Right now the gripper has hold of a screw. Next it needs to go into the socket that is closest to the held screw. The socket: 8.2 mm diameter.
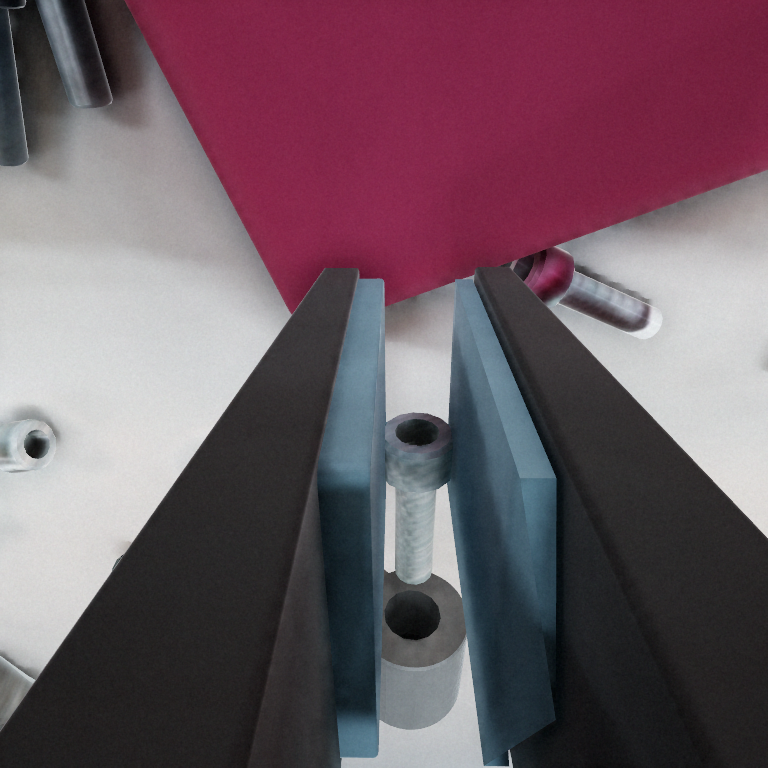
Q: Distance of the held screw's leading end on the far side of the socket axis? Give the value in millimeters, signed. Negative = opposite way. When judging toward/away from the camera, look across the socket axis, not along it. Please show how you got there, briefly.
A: Leading end at (413,571), socket at (412,614)
Gap along the axis ≈ 3.3 mm
Pushed straight in, it lands at (412,585)
Its miss has a component of 28.4 px to the far side
Scale that way ≈ 5.77 px/mm
Offset = 28.4 / 5.77 = 4.9 mm
Final answer: 4.9
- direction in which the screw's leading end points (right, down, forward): [0.01, 0.85, 0.53]
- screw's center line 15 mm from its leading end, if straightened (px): (417,497)
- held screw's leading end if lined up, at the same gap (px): (413,599)
